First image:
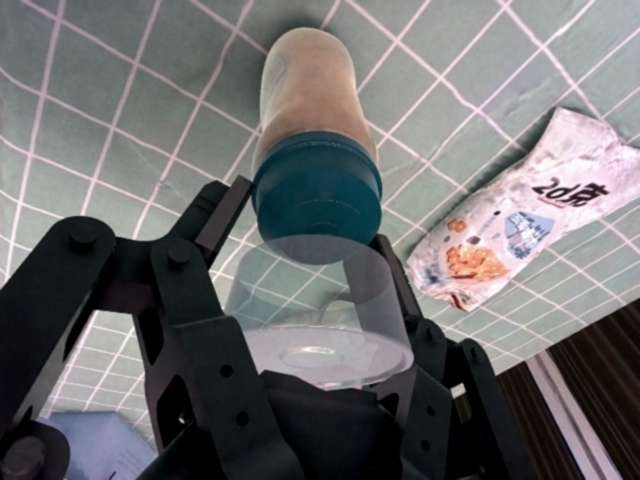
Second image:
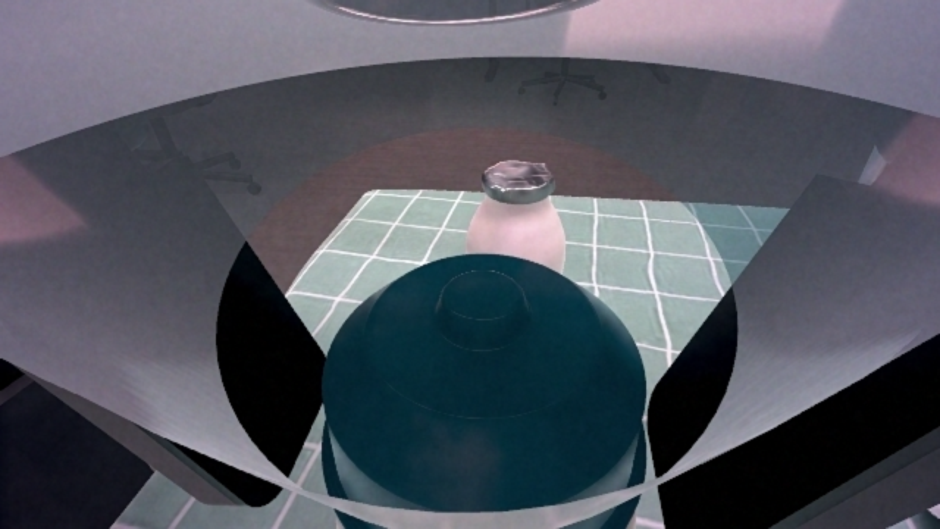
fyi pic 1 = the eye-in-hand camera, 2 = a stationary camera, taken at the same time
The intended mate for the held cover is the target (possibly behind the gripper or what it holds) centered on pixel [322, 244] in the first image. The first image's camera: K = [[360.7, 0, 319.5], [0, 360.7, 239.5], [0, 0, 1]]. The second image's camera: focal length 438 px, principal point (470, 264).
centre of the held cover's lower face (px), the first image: (314, 279)
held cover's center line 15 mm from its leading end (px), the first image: (312, 324)
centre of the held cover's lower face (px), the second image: (472, 257)
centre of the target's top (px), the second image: (481, 292)
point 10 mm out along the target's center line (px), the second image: (480, 221)
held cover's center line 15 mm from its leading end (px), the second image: (467, 117)
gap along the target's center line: 9.7 mm
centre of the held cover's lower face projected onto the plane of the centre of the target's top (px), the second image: (474, 328)
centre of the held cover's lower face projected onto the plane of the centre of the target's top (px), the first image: (312, 256)
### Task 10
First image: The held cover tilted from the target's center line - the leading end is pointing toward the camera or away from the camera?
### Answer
toward
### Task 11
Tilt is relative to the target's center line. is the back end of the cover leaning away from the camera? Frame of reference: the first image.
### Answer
yes
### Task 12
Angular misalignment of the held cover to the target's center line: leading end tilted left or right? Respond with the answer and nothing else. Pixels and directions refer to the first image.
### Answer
right
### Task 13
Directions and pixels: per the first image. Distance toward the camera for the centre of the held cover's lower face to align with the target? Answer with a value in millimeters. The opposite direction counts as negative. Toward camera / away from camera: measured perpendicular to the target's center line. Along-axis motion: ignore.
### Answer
5.4
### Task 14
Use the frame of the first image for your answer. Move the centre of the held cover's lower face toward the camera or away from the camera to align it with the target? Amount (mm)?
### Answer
5.4 mm toward
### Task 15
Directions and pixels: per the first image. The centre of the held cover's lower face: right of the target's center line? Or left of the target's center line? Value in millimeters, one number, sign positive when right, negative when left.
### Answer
-3.5
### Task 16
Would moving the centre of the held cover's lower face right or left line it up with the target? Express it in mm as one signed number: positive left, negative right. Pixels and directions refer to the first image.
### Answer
-3.5
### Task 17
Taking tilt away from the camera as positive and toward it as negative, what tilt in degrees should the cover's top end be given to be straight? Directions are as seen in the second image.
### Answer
+12°
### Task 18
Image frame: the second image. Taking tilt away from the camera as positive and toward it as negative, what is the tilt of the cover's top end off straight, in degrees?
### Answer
-12°
